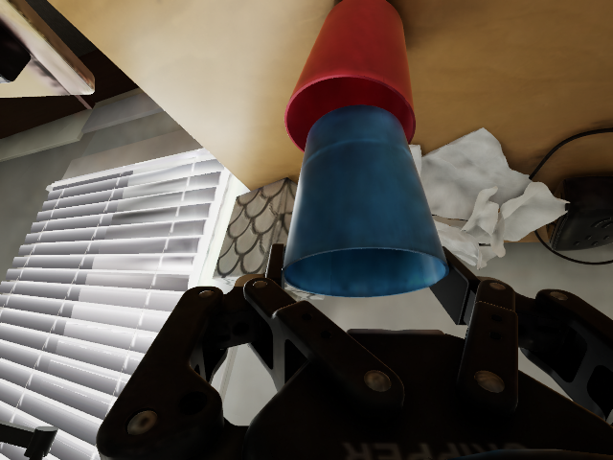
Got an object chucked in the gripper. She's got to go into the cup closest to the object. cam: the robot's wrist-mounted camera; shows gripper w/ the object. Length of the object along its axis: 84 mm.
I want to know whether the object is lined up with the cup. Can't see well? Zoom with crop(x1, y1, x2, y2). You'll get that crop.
crop(220, 40, 560, 380)
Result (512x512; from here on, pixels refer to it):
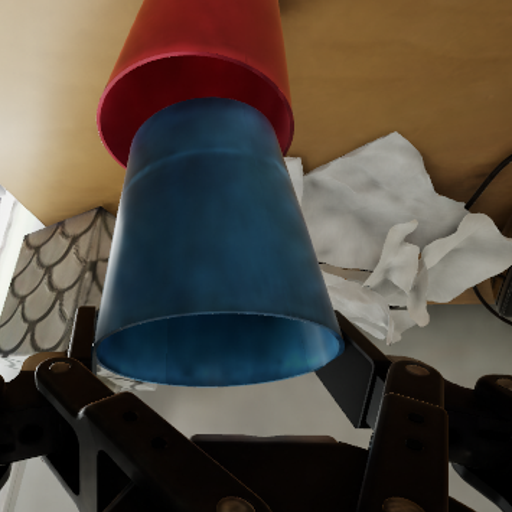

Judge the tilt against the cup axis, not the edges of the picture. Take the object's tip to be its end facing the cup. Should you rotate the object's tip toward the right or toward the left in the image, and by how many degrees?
Toward the right, 8°

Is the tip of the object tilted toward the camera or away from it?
away

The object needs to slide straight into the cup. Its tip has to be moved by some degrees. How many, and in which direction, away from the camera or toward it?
2 degrees, toward the camera.

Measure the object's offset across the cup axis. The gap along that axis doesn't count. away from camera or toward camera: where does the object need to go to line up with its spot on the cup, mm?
toward camera, 2.4 mm

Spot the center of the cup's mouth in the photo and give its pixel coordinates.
(191,135)

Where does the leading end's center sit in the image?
(201,153)

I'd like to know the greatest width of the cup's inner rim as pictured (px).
190

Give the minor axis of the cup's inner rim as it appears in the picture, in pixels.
135

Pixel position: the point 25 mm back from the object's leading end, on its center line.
(204,205)

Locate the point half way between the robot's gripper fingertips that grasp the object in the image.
(201,322)

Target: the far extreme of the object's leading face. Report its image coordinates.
(195,196)

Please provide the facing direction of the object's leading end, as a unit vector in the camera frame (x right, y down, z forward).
[0.02, -0.90, 0.44]

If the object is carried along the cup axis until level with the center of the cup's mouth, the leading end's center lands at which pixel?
(203,140)

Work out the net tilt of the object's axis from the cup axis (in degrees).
9
